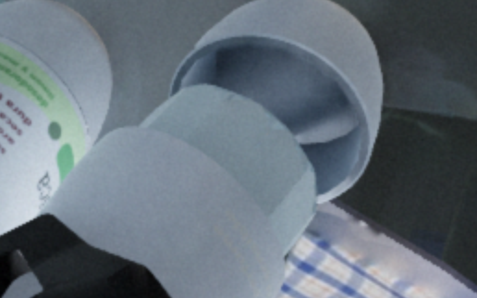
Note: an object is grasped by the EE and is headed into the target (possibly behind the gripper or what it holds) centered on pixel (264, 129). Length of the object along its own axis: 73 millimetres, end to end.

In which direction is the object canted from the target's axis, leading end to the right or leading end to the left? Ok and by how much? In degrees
Right, 11°
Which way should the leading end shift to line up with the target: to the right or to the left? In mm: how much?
Right, 1.9 mm
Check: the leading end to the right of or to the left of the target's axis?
Left
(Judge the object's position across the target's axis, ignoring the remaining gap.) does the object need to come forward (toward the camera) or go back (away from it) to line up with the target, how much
forward, 1.9 mm
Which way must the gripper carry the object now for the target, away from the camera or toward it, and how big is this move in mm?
Toward the camera, 1.9 mm.
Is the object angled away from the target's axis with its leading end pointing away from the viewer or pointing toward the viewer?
Toward
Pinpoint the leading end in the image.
(236, 164)
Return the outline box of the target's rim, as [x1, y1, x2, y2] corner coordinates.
[178, 43, 360, 200]
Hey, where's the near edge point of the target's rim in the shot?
(304, 57)
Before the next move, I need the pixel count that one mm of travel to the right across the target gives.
4.0
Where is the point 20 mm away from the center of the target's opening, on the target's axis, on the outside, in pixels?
(234, 183)
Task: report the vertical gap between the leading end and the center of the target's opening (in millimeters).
13.0 mm
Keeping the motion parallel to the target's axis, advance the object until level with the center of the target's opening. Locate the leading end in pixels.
(255, 131)
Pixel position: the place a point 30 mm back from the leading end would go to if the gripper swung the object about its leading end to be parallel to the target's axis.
(186, 253)
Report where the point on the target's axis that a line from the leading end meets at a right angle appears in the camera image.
(245, 163)
